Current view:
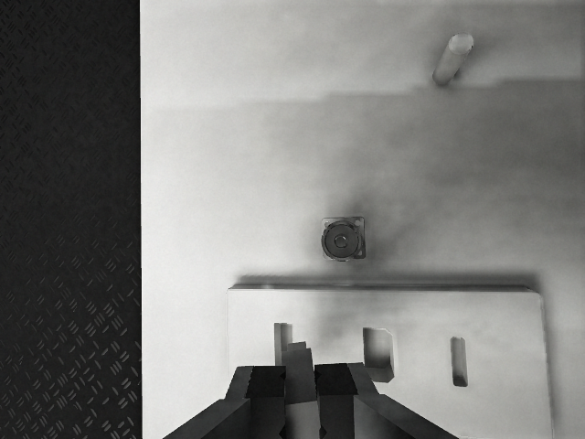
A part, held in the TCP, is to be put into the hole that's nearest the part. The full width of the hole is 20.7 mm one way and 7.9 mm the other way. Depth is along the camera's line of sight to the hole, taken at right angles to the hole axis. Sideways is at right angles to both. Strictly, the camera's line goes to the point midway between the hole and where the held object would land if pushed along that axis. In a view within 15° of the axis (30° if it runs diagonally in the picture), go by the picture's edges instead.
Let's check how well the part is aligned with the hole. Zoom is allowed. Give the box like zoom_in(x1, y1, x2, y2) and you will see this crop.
zoom_in(220, 259, 400, 439)
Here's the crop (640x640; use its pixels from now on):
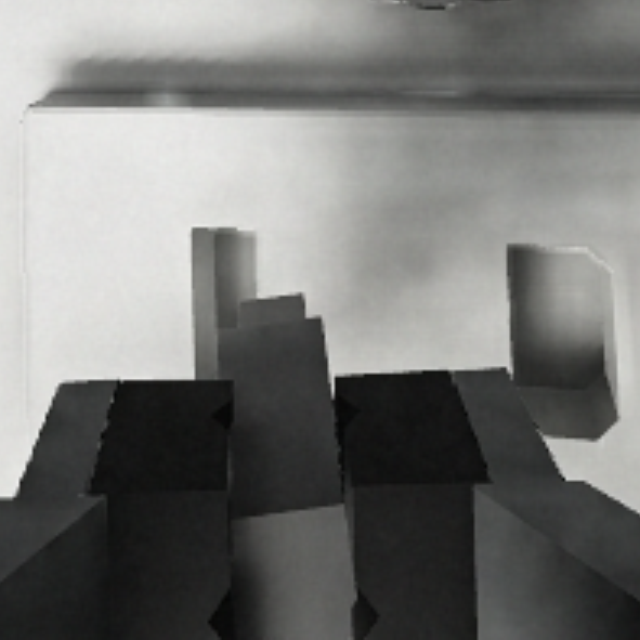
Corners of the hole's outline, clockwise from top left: (190, 227), (256, 230), (262, 414), (195, 409)
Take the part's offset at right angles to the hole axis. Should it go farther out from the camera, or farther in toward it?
Farther out from the camera, 4.2 mm.
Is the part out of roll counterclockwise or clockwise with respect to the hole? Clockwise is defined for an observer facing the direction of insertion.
Counterclockwise
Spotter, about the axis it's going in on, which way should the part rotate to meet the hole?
Clockwise
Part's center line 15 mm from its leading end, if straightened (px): (249, 480)
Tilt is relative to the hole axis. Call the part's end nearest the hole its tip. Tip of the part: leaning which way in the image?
Left
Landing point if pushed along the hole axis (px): (307, 327)
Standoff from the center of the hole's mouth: 14.1 mm
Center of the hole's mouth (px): (225, 319)
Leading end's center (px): (283, 389)
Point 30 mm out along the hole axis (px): (136, 472)
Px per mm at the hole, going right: 8.8
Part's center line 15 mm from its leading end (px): (287, 485)
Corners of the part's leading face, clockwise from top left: (238, 301), (303, 292), (328, 478), (263, 486)
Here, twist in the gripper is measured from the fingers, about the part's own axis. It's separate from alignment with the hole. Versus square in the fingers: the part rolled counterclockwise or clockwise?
Counterclockwise
